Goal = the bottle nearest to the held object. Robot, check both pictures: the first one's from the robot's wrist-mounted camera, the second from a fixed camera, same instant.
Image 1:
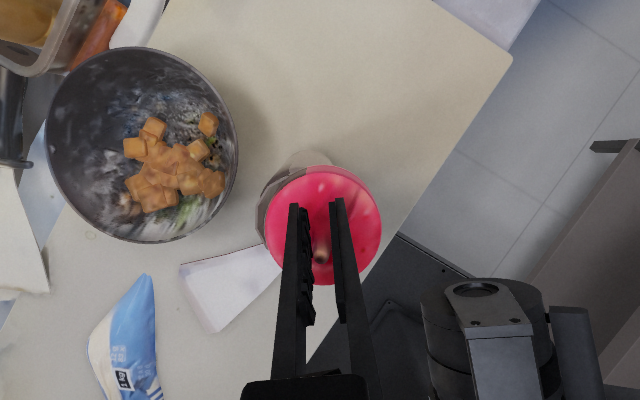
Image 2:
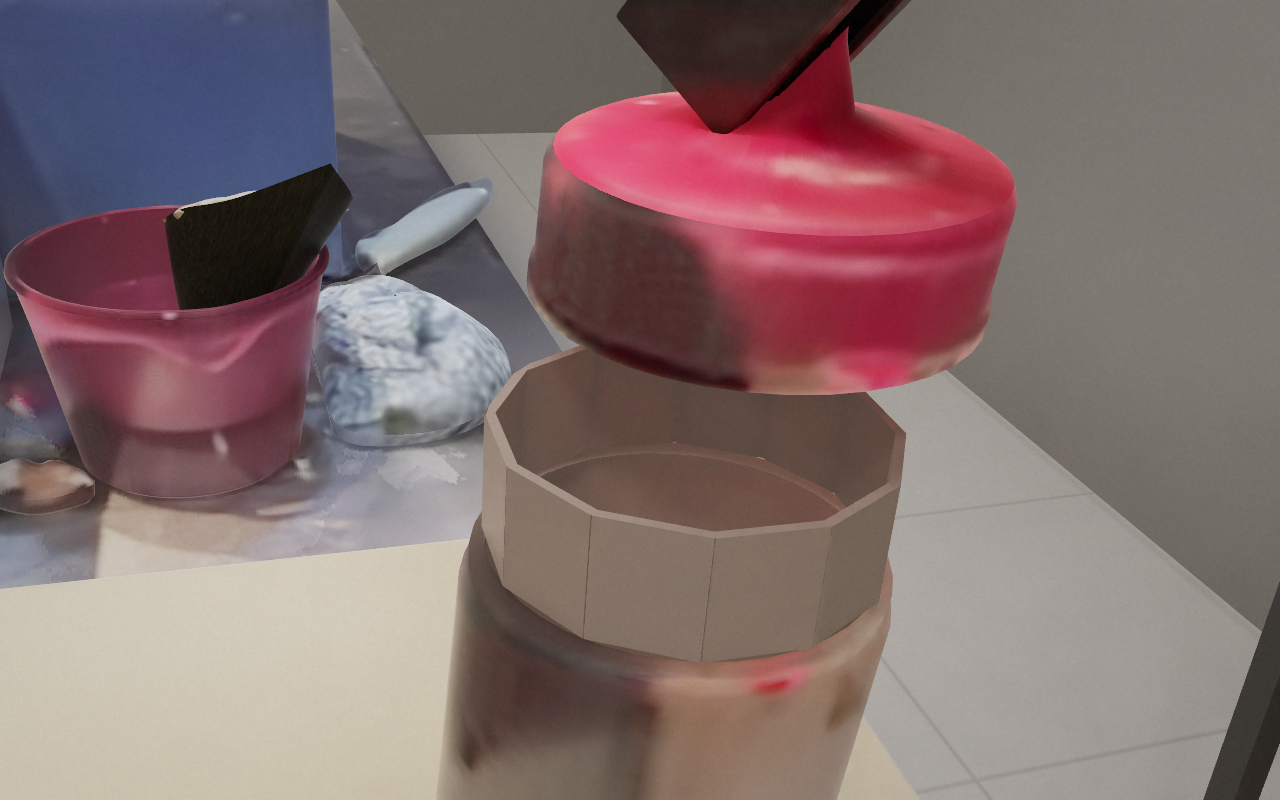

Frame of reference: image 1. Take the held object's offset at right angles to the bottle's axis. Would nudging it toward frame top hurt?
Yes

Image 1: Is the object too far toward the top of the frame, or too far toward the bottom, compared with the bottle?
Too far toward the top

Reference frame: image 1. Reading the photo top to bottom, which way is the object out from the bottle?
Toward the top

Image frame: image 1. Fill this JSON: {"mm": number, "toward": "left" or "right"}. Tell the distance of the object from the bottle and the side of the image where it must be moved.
{"mm": 14.2, "toward": "left"}
